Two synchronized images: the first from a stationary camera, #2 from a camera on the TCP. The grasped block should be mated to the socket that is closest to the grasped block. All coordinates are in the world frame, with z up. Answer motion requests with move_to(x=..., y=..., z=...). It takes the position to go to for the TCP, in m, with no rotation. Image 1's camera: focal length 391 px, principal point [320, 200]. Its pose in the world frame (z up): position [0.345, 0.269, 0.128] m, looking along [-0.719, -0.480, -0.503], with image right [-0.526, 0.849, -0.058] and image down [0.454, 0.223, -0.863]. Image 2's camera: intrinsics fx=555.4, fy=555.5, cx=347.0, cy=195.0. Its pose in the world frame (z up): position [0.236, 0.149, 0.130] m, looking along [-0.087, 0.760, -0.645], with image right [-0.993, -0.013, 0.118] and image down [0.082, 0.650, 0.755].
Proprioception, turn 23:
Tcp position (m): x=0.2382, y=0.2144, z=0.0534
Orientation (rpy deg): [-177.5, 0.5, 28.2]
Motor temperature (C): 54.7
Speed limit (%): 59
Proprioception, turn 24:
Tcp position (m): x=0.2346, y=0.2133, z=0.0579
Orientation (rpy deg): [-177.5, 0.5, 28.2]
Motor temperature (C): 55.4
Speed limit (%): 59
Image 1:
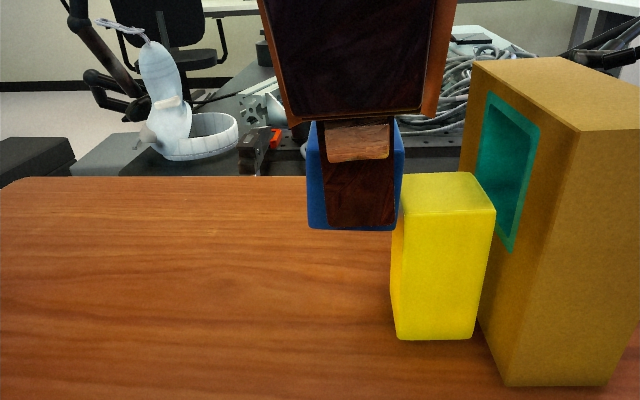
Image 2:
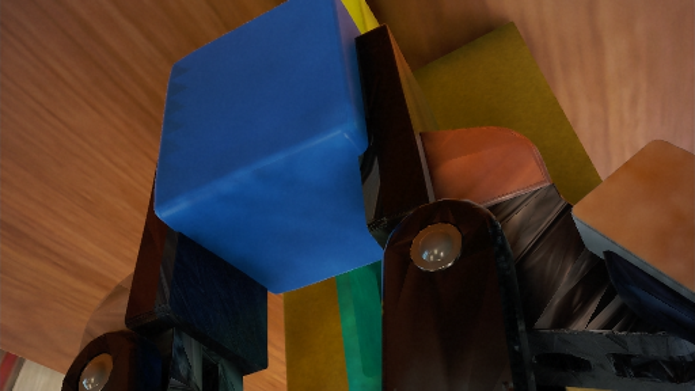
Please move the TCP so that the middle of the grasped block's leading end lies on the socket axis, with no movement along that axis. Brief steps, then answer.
Now at x=0.2346, y=0.2133, z=0.0579
Move by x=-0.0003, y=-0.0002, z=0.0000
x: 0.2346 - 0.0003 = 0.2343
y: 0.2133 - 0.0002 = 0.2131
z: 0.0579 + 0.0000 = 0.0579
=> move_to(x=0.2343, y=0.2131, z=0.0579)
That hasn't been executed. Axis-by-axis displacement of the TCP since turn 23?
x=-0.0036, y=-0.0011, z=0.0045
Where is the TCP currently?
x=0.2346, y=0.2133, z=0.0579
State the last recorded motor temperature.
55.4 C
